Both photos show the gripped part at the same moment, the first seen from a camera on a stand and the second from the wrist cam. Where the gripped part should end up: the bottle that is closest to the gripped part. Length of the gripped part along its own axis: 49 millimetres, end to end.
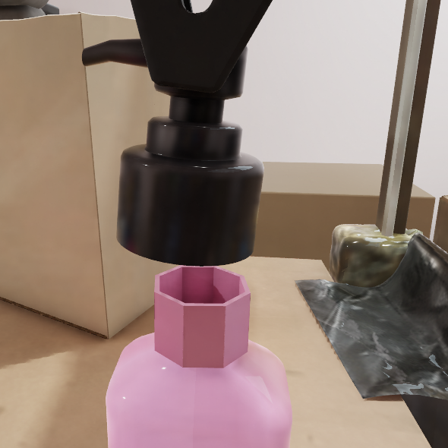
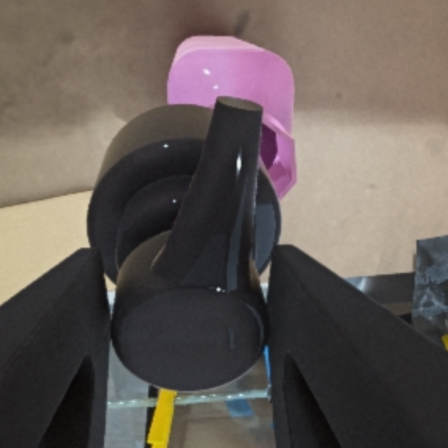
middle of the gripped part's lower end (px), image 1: (184, 239)
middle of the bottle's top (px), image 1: (200, 283)
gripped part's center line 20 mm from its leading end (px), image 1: (191, 162)
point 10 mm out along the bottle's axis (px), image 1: (201, 252)
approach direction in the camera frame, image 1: [0.01, 0.97, 0.25]
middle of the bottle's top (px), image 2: (243, 168)
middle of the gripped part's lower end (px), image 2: (181, 182)
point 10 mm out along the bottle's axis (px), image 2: (248, 181)
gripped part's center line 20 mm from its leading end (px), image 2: (184, 229)
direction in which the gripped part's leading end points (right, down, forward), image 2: [-0.02, -0.51, 0.86]
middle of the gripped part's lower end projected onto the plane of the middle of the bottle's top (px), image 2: (181, 155)
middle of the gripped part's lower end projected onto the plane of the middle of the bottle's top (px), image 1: (183, 308)
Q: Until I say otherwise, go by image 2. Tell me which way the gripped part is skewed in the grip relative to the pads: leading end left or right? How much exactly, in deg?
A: 2° left
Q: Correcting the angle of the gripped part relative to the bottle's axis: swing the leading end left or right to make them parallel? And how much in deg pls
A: 0°
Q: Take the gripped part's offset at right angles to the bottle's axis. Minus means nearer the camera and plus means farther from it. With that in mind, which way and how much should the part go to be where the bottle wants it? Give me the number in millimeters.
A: +7 mm
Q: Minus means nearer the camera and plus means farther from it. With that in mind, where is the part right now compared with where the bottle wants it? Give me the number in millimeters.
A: -7 mm
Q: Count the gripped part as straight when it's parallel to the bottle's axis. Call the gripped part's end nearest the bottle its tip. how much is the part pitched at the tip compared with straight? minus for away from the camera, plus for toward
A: +5°
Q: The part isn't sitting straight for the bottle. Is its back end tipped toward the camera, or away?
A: Away
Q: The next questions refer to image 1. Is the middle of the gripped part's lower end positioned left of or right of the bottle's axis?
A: left
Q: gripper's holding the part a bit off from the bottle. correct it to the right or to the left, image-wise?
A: to the right
